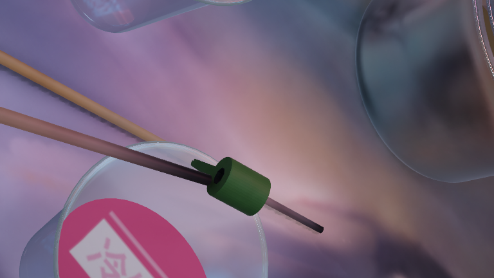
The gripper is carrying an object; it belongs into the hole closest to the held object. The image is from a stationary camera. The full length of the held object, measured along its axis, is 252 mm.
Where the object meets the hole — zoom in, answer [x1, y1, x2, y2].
[150, 120, 250, 220]
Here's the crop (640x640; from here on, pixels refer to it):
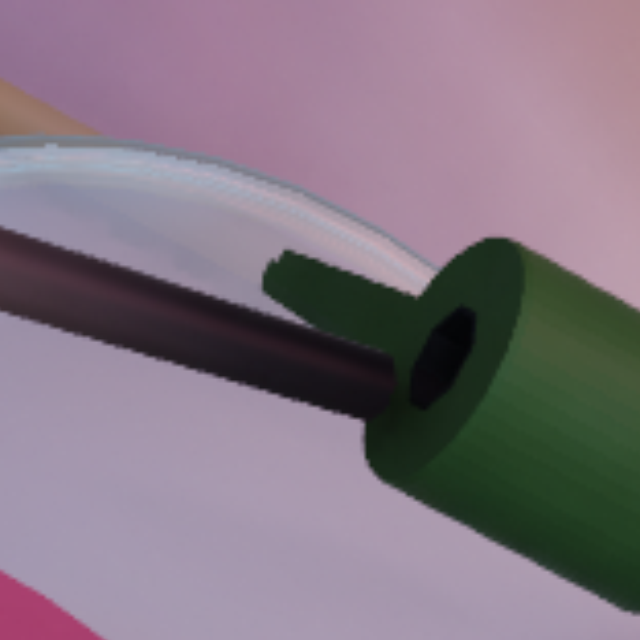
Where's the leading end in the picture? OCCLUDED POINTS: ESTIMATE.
(373, 386)
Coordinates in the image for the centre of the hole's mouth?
(442, 357)
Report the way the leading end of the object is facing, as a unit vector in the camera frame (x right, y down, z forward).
[0.76, 0.28, 0.58]
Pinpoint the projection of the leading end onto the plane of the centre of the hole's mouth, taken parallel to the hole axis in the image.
(397, 398)
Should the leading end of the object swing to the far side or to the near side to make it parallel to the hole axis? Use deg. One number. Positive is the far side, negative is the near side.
-11.6
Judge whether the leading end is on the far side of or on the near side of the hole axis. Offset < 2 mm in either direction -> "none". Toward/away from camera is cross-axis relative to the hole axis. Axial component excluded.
far side
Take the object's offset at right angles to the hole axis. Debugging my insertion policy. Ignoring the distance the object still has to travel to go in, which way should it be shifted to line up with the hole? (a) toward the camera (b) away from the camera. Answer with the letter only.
a
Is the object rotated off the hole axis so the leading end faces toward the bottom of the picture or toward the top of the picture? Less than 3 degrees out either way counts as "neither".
up
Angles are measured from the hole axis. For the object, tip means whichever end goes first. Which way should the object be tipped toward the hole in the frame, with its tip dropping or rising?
dropping
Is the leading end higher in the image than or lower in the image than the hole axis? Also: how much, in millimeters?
lower, 3.6 mm
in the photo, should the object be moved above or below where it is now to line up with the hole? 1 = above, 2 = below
1
